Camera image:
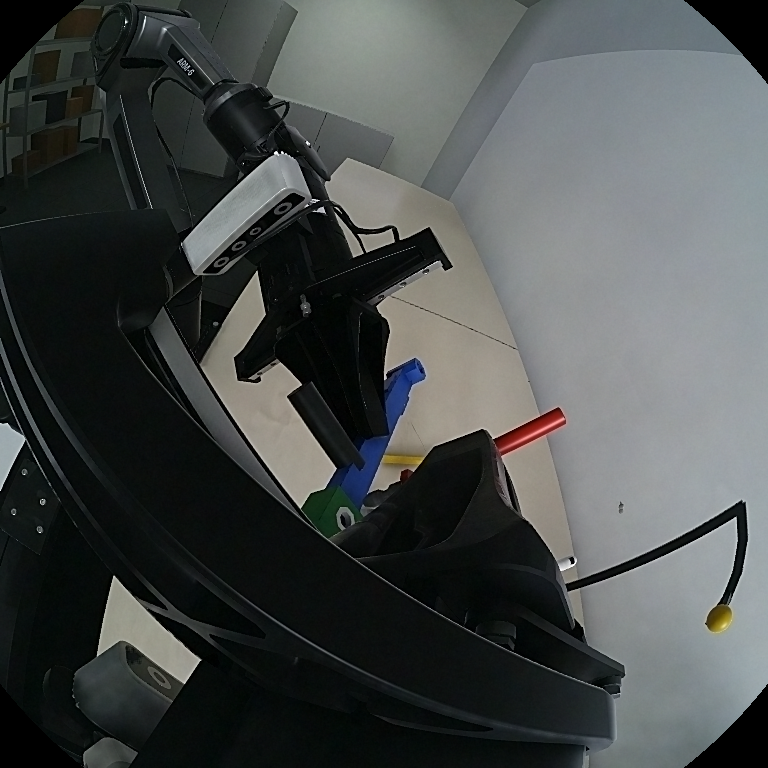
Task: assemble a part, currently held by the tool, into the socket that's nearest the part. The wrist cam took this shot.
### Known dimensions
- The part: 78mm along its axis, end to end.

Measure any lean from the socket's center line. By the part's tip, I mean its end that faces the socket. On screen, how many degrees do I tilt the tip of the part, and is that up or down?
5°, up
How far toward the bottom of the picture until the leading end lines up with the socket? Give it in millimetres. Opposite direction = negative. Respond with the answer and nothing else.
+5.0
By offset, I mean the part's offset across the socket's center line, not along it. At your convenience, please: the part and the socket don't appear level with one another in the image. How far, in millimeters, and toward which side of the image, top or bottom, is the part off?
Toward the top, 5.0 mm
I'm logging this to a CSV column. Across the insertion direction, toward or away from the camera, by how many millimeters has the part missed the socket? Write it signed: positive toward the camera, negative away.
2.0
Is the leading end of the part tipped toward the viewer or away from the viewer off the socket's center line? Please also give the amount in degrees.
toward, 8 deg
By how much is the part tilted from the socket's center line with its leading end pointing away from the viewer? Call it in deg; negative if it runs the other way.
-8
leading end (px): (364, 503)
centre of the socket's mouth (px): (345, 520)
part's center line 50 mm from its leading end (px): (488, 451)
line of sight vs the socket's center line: 52 deg
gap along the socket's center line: 12.2 mm
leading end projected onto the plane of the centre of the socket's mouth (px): (339, 508)
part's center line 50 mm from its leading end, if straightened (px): (490, 465)
